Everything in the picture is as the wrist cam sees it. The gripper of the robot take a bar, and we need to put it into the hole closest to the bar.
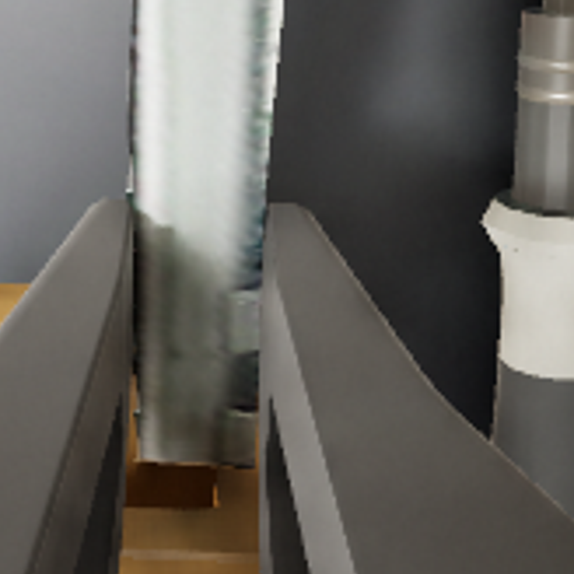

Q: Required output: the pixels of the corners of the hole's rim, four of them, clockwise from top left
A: (80, 428), (217, 434), (217, 511), (65, 505)
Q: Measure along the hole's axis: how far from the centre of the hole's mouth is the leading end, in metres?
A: 0.0033 m
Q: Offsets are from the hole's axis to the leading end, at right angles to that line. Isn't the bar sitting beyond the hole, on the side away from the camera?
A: Yes
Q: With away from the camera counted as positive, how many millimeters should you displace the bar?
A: -2.2 mm
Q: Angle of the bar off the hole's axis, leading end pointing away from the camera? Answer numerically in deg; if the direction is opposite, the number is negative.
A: +19
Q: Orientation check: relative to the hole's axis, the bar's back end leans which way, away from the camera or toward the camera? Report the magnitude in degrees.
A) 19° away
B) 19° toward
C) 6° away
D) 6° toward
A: B
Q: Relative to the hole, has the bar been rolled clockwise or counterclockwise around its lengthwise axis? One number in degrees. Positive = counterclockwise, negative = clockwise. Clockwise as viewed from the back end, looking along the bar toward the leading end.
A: -1
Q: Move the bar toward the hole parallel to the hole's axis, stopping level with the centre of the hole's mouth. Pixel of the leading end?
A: (195, 457)
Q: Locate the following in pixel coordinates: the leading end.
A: (197, 421)
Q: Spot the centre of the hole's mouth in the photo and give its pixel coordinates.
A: (145, 467)
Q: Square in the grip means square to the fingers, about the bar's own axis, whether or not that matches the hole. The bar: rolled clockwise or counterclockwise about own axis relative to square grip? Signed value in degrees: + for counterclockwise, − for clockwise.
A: -2
